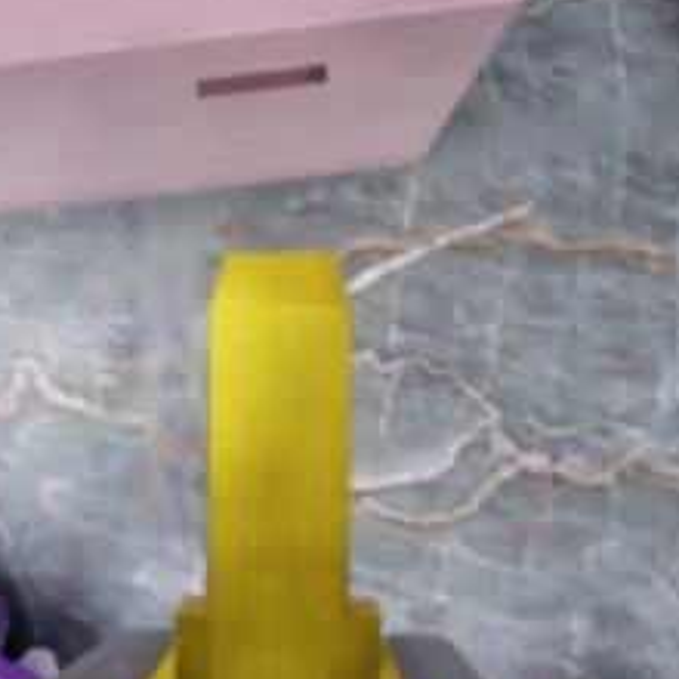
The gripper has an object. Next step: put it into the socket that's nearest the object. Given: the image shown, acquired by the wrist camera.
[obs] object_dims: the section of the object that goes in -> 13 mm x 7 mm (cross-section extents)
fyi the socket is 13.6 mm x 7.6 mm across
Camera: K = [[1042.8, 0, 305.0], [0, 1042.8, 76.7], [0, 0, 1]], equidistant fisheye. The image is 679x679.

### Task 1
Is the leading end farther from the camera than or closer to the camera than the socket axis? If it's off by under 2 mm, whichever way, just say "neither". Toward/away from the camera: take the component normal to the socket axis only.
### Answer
closer
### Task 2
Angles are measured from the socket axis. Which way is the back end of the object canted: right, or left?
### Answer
It's canted left.
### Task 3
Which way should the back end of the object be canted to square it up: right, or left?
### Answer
It should be canted right.
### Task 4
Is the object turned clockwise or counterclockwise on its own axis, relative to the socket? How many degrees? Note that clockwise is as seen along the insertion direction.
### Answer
counterclockwise, 1 degree
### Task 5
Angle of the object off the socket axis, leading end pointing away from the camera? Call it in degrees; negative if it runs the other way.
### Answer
-1
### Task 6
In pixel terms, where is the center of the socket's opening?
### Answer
(261, 81)
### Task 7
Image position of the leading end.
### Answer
(281, 253)
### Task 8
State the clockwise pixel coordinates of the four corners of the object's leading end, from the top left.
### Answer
(221, 251), (339, 252), (339, 254), (226, 254)
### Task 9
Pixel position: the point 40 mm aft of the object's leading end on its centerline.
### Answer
(279, 662)
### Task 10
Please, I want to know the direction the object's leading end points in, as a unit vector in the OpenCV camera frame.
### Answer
[0.01, -0.98, 0.22]
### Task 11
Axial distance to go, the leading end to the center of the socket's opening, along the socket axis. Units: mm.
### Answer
17.7 mm
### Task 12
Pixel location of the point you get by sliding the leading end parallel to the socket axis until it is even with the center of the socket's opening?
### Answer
(259, 72)
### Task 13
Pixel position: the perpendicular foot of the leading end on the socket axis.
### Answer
(282, 256)
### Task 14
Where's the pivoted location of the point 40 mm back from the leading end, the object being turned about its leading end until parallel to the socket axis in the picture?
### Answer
(334, 661)
